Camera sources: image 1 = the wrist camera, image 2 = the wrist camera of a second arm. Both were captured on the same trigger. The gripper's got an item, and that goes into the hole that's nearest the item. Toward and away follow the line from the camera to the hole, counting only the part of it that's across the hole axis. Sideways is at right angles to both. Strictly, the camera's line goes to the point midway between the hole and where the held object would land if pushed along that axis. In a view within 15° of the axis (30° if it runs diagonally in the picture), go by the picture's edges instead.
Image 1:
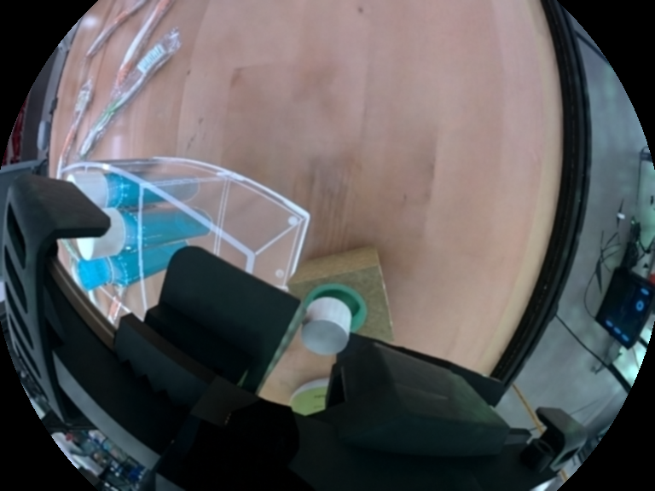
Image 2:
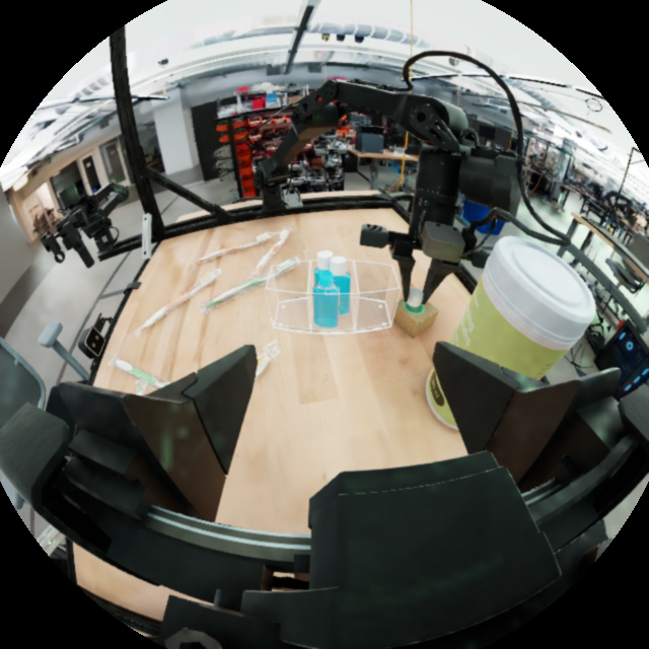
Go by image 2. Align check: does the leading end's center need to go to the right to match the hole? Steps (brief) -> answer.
Leading end at (413, 301), hole at (414, 306)
Gap along the axis ≈ 7.6 mm
Pushed straight in, it lands at (412, 305)
Its miss has a component of 2.1 px to the left
Scale that way ≈ 0.66 px/mm
Offset = 2.1 / 0.66 = 3.2 mm
So: yes
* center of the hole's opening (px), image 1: (334, 311)
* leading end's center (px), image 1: (328, 316)
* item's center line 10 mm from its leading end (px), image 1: (326, 327)
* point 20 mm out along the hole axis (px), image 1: (329, 334)
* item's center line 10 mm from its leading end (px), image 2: (415, 296)
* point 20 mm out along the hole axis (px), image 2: (417, 296)
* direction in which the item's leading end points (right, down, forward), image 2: [-0.01, 0.65, 0.76]
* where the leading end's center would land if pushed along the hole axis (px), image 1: (330, 308)
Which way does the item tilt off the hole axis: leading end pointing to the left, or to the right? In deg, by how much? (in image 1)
1° left
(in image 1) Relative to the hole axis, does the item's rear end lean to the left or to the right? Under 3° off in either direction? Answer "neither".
neither
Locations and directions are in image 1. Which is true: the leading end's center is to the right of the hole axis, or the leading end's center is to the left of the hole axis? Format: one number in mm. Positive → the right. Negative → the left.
-2.7
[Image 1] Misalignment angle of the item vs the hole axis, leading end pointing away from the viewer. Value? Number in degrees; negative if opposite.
-1
